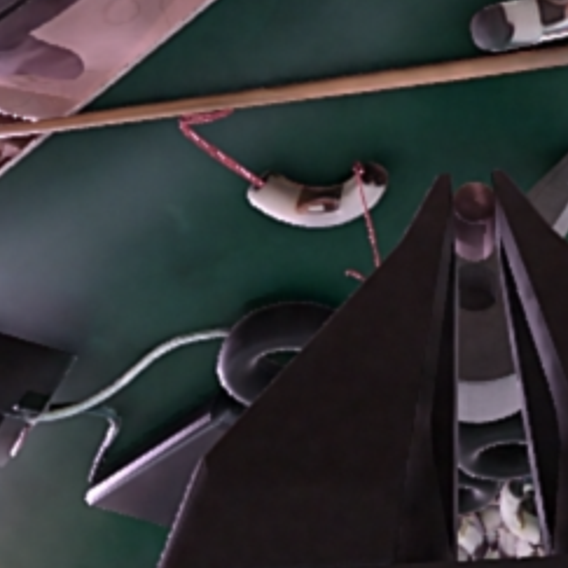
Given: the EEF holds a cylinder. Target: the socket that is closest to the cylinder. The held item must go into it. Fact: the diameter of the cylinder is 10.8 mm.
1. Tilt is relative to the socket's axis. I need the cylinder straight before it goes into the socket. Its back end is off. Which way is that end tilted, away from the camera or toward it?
Toward the camera.
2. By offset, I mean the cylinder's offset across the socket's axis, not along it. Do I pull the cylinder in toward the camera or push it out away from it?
Push it out away from the camera, 5 mm.
